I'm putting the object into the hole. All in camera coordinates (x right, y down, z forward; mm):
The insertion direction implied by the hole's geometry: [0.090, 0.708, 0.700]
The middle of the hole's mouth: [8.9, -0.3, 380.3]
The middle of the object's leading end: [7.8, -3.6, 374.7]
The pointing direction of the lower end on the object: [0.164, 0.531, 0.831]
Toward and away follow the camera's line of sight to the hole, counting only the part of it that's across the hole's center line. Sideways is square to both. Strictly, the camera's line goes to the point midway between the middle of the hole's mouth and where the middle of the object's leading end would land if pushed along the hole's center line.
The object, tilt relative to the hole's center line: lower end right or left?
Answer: Right
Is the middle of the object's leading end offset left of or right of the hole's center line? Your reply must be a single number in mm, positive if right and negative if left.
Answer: -0.7
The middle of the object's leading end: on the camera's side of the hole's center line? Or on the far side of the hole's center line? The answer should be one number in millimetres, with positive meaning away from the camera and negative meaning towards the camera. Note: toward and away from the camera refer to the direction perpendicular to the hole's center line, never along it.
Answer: -1.6
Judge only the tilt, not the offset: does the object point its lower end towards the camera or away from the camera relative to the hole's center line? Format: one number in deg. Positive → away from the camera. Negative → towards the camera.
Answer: 12
